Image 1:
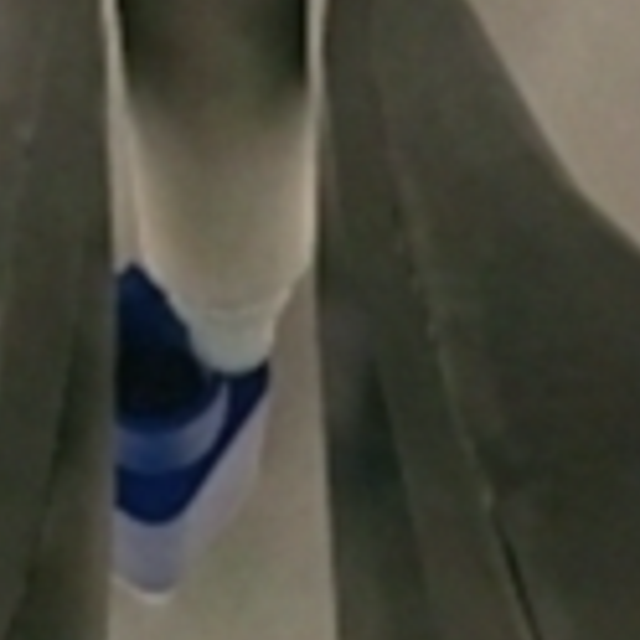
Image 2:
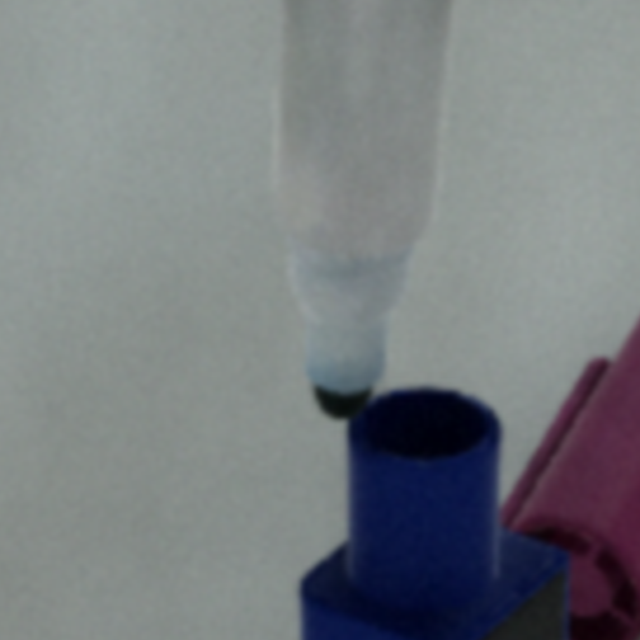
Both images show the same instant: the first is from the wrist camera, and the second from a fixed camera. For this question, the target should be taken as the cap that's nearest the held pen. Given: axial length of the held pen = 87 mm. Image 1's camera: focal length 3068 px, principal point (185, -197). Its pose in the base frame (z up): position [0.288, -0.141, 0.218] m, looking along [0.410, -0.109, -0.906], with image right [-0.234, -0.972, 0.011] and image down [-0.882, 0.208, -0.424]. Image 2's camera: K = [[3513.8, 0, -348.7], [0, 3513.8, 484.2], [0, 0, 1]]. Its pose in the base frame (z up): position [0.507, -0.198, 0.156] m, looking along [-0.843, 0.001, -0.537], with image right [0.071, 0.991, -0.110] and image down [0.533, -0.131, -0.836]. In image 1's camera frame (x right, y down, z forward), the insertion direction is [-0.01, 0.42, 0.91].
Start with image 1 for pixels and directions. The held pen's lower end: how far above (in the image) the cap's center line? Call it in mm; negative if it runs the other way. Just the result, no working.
0

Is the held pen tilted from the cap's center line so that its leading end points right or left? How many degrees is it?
Right, 3°

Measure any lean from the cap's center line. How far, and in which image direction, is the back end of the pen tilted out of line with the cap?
3° to the left

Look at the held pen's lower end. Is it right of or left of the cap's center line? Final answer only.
Right

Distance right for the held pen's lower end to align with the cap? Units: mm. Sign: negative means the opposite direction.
-5

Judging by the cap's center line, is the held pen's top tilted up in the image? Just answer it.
Yes

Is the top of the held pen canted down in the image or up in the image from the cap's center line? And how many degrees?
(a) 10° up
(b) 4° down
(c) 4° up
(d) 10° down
a

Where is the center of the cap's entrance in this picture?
(152, 356)

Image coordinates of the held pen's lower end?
(234, 359)

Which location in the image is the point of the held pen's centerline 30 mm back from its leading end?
(218, 104)

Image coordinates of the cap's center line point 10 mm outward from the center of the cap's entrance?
(152, 309)

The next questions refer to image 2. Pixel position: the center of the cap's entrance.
(423, 425)

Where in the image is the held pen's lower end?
(341, 413)

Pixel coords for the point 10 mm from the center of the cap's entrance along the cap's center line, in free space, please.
(425, 278)

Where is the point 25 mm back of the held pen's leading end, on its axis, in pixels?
(362, 73)

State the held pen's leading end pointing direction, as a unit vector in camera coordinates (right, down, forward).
[0.09, 0.73, 0.68]

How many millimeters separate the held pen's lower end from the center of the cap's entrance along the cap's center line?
1 mm

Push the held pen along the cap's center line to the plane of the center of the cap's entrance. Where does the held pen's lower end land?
(341, 422)

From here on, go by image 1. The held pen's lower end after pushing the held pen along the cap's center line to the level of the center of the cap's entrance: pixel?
(233, 362)

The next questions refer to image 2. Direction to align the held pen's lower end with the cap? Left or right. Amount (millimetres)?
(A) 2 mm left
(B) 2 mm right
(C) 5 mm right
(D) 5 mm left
C

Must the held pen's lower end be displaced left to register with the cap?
No

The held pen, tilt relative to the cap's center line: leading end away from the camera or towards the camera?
Away
